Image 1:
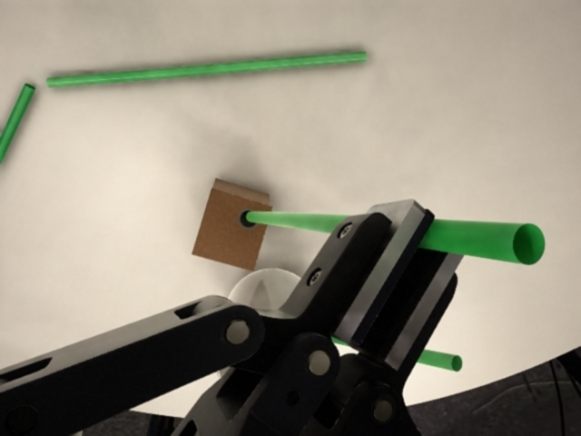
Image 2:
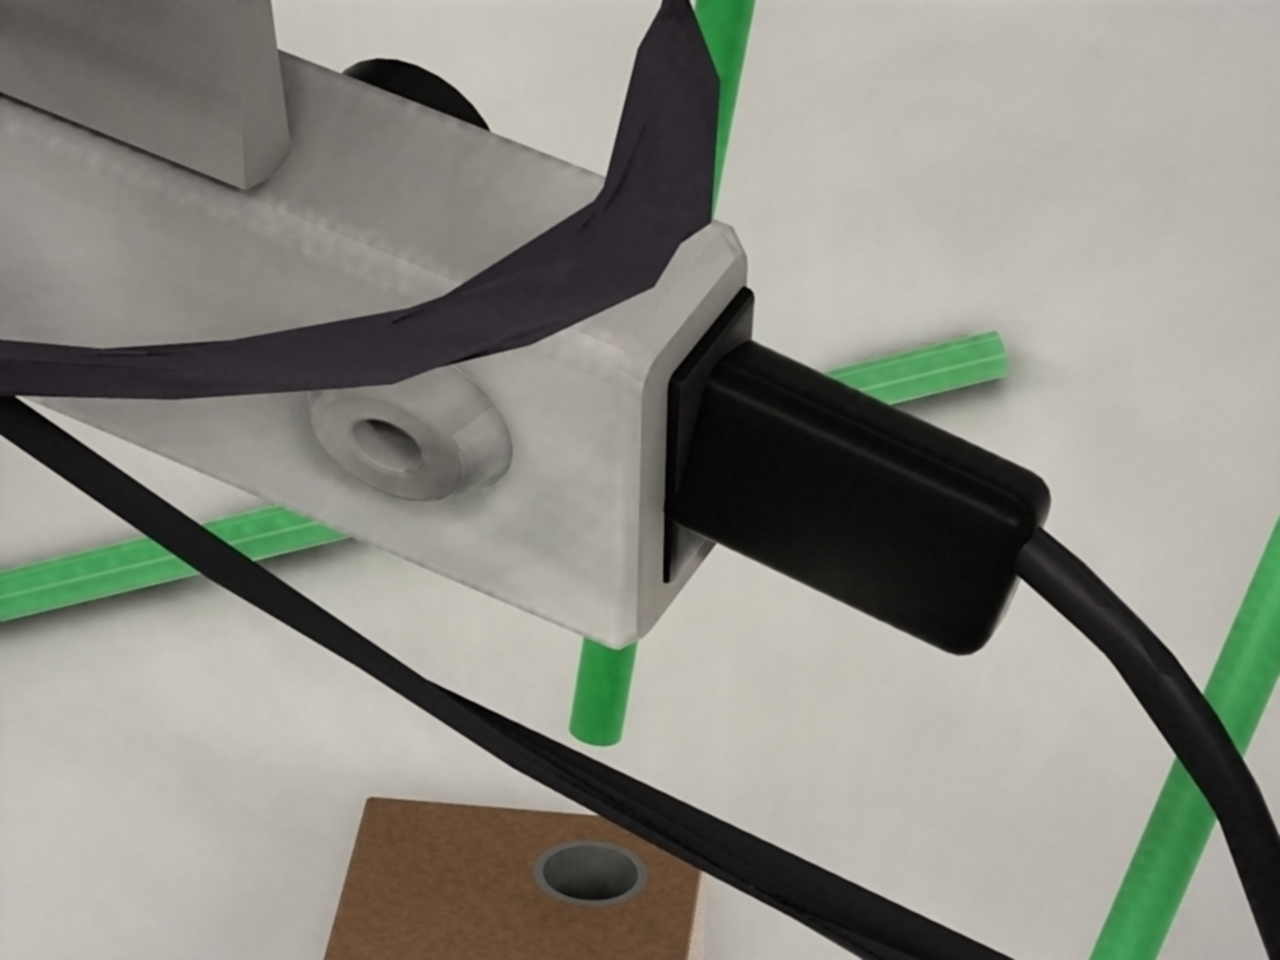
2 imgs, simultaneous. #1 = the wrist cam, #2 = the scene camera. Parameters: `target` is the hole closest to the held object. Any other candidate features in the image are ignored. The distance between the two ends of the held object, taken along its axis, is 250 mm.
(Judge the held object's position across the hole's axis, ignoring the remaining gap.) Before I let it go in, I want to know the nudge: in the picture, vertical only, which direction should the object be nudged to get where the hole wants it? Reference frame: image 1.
Down

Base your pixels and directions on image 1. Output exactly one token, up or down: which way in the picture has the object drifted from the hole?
up

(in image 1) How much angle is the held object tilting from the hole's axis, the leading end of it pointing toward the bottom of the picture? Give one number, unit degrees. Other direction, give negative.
0

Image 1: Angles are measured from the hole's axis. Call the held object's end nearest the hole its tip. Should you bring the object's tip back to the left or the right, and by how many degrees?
The right, 8°

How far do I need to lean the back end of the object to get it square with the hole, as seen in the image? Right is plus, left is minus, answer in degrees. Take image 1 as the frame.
-8°
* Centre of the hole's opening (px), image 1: (248, 219)
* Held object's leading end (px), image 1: (251, 216)
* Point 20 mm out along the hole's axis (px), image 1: (250, 219)
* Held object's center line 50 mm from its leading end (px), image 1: (268, 218)
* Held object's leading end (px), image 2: (595, 731)
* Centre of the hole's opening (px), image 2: (590, 872)
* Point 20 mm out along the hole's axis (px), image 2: (594, 754)
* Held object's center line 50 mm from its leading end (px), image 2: (655, 418)
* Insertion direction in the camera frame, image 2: [-0.03, 0.86, 0.50]
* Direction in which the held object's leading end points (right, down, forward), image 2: [-0.16, 0.86, 0.48]
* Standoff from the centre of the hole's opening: 22 mm
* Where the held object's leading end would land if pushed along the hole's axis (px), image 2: (591, 863)
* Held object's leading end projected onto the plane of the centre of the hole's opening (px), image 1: (249, 216)

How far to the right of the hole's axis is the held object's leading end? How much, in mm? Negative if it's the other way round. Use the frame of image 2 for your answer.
0
